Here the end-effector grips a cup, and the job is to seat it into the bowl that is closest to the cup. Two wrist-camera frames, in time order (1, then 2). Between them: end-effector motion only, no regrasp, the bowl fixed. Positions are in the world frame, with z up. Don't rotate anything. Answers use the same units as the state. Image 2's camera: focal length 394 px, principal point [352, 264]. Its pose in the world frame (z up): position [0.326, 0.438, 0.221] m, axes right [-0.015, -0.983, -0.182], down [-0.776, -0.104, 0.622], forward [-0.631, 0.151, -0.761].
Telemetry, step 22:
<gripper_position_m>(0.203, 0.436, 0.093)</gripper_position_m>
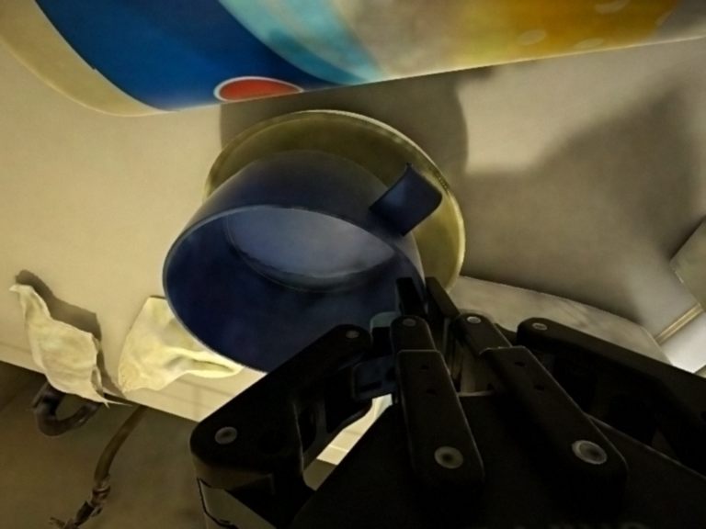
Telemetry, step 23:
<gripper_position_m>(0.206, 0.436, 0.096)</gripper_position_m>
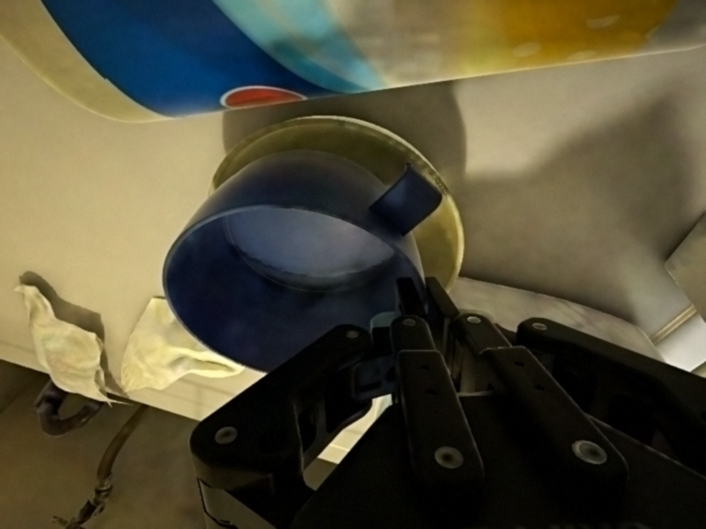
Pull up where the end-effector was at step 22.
(0.203, 0.436, 0.093)
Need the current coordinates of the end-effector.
(0.206, 0.436, 0.096)
